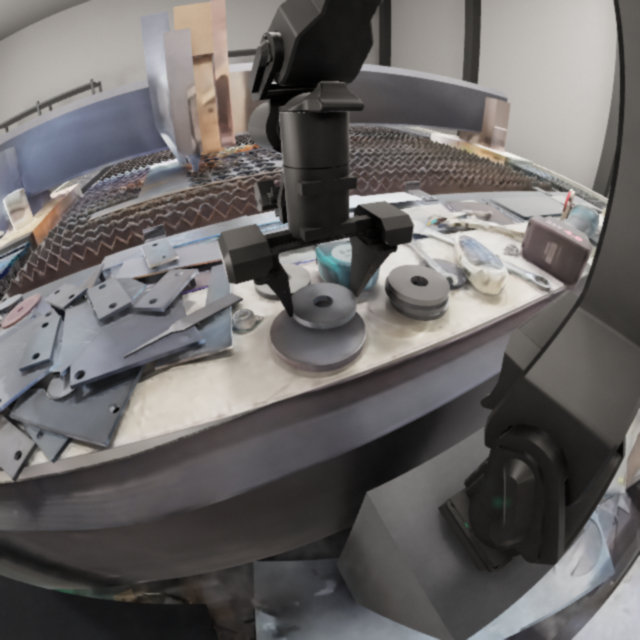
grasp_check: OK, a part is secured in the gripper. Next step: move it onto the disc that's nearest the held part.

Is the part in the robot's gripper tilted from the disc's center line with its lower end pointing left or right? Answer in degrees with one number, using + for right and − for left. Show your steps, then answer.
Lower end at [323, 306]
10 mm back along its center line: [322, 299]
If it were straight, that would be at [323, 299]
The difference has a component of 0.1 px left
At about 0.92 px/mm, that's 0.1 / 0.92 = 0.1 mm
Its rear end leans asin(0.1 / 10) = 1° that way, so its lower end points right
Final answer: 1
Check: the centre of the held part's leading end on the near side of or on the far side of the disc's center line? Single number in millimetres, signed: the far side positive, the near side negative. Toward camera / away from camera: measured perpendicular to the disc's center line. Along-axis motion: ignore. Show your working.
Lower end at [323, 306], disc at [318, 328]
Gap along the axis ≈ 1.7 mm
Pushed straight on, it lands at [323, 307]
Its miss has a component of 20.6 px to the far side
Scale that way ≈ 0.61 px/mm
Offset = 20.6 / 0.61 = 33.8 mm
Final answer: 33.8
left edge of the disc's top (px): [270, 329]
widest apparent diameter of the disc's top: 96 px
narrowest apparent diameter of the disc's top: 65 px
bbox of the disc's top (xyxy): [270, 299, 366, 365]
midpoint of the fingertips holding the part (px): [322, 305]
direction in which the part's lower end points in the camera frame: [0.03, 0.76, 0.65]
